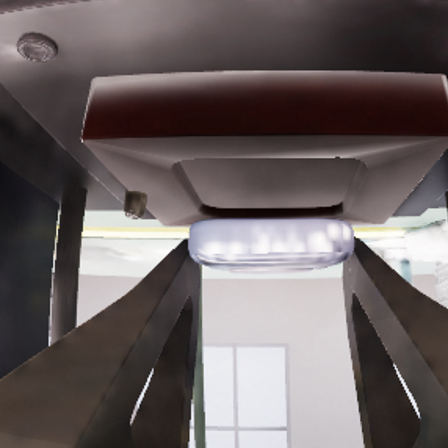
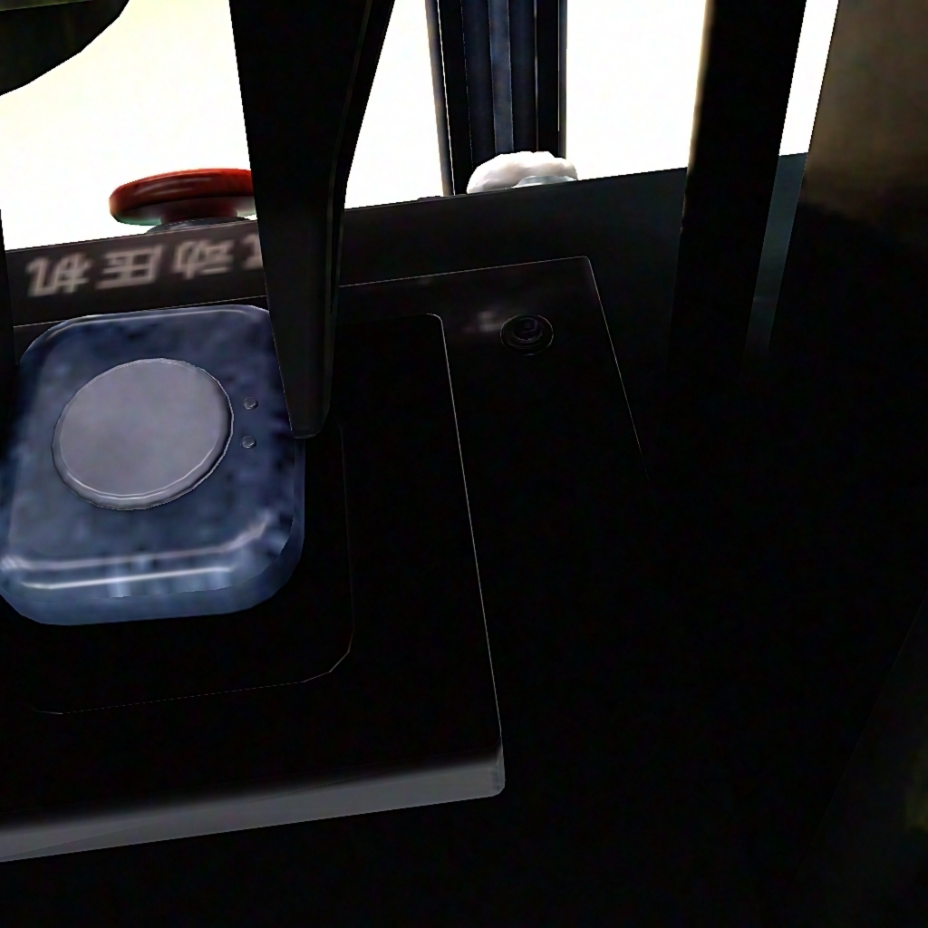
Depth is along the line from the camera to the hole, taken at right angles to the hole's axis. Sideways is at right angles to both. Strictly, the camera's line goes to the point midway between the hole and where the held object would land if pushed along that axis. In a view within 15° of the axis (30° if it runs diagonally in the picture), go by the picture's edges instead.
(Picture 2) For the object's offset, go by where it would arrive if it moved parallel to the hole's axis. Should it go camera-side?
Yes.
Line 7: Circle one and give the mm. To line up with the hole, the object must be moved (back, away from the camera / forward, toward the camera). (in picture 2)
Forward, toward the camera, 2 mm
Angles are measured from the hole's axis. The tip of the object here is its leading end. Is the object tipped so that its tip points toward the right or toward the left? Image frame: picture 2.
Its tip points toward the right.
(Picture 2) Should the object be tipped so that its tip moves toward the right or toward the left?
Its tip should move toward the left.
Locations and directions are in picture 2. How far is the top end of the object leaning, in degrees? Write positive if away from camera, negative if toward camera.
-6°
